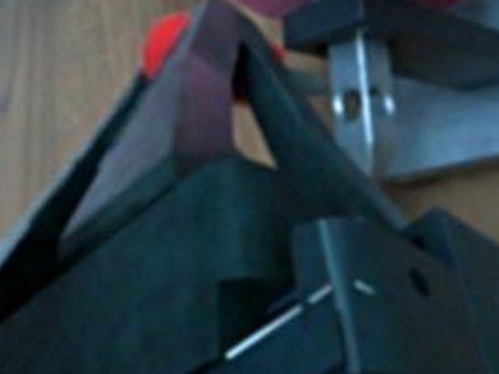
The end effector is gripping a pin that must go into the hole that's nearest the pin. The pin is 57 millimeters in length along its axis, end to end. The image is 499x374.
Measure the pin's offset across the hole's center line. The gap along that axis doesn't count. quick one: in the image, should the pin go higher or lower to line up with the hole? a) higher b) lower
b
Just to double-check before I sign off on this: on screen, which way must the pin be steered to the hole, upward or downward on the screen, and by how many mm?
Downward, 2.7 mm
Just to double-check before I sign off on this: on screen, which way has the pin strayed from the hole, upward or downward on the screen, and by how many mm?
Upward, 2.7 mm
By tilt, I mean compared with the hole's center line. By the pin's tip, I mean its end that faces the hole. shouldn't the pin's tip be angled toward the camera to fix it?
yes
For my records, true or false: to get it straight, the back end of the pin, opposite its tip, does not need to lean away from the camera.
False
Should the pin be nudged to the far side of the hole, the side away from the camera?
No
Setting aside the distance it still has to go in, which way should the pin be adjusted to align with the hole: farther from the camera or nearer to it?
Nearer
